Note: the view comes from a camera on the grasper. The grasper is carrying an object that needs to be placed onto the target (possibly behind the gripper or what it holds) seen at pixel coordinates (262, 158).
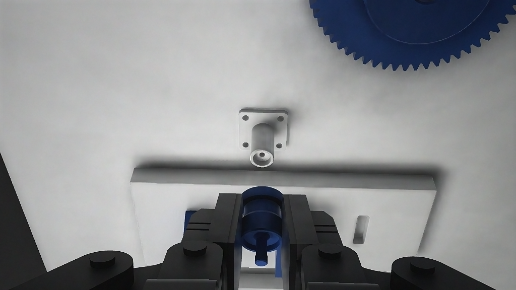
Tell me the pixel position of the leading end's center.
[262, 199]
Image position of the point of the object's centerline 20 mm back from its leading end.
[261, 256]
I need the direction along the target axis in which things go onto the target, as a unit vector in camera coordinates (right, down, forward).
[0.03, -0.64, 0.77]
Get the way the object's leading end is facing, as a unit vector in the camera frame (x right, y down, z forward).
[0.02, -0.75, 0.66]
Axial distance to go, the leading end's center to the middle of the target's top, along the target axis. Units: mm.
19.2 mm
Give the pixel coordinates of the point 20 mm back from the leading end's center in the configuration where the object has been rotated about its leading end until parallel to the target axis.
[260, 250]
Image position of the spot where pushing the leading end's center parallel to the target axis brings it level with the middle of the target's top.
[263, 158]
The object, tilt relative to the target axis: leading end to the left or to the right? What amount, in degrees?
Left, 1°
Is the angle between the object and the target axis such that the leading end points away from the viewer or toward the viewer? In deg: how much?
Toward, 9°
